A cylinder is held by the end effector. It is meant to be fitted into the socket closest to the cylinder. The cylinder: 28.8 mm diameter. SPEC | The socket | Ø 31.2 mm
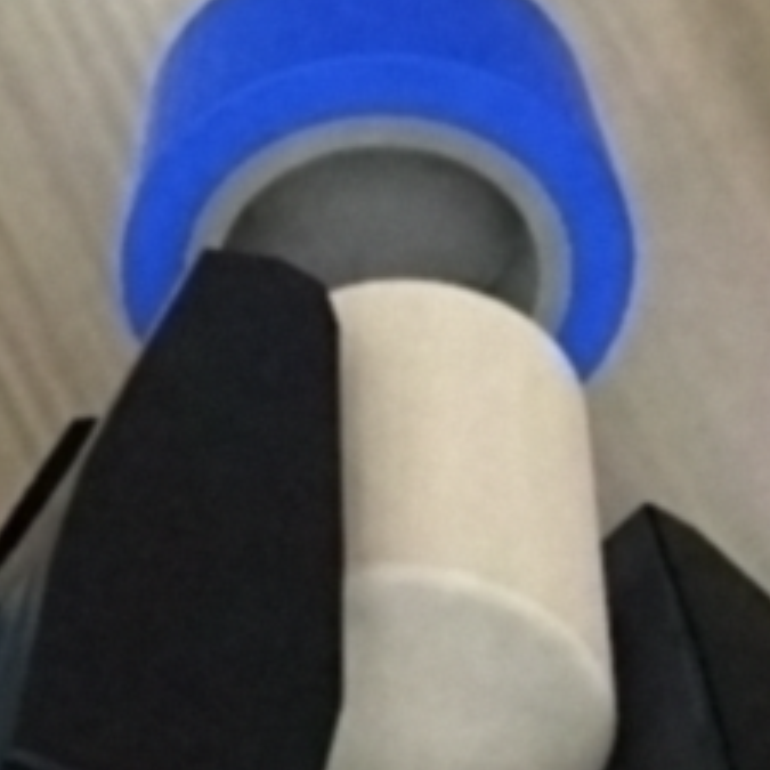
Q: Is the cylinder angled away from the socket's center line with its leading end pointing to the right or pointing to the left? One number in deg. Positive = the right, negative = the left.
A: +5
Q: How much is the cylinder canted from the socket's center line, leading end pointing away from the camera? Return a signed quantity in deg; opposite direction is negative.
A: -1
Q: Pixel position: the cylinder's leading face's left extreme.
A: (236, 415)
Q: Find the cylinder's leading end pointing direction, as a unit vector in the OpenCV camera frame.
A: [0.08, -0.48, 0.87]
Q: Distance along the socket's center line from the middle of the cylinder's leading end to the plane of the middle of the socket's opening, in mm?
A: 22.8 mm
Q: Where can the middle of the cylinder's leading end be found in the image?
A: (409, 414)
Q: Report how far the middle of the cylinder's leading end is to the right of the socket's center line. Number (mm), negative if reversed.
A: +1.8
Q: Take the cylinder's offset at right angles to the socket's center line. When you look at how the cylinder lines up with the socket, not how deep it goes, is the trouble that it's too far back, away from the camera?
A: No
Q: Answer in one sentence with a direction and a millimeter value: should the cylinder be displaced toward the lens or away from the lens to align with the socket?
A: It should be displaced 3.5 mm away from the lens.
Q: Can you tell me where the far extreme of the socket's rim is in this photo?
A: (388, 408)
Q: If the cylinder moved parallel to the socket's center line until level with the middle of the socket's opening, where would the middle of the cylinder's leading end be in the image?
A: (394, 252)
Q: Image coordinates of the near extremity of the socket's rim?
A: (366, 145)
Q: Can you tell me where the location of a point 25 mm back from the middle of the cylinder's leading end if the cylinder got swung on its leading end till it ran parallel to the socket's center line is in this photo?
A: (432, 665)
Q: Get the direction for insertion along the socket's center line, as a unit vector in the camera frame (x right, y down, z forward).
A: [-0.01, -0.46, 0.89]
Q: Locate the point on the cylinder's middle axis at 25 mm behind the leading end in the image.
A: (397, 671)
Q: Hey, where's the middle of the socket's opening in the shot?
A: (378, 283)
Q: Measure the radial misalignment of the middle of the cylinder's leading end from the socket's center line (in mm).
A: 3.9 mm
